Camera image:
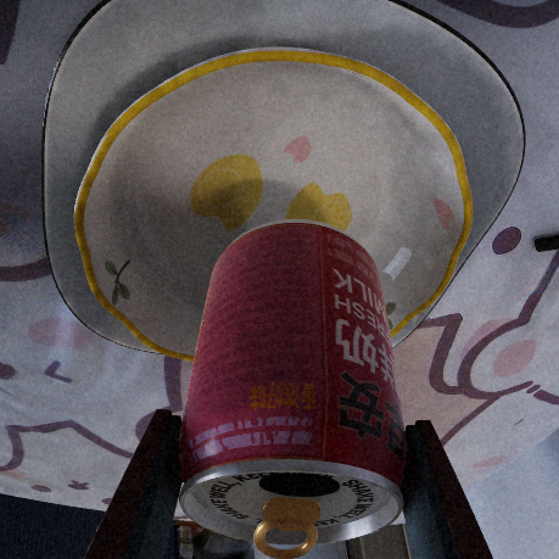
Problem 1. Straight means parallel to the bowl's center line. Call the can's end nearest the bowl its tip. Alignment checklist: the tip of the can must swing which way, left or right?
left
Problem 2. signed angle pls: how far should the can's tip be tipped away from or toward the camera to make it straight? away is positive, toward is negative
-2°
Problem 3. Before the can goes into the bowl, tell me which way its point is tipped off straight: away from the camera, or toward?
Away
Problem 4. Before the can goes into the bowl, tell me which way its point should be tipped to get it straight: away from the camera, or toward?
Toward
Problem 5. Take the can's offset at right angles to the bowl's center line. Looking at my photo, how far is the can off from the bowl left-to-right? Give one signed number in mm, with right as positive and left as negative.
+4 mm
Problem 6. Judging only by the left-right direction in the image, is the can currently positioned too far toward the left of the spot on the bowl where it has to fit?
No
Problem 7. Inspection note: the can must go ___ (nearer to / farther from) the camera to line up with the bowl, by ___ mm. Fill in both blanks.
Nearer to, 14 mm
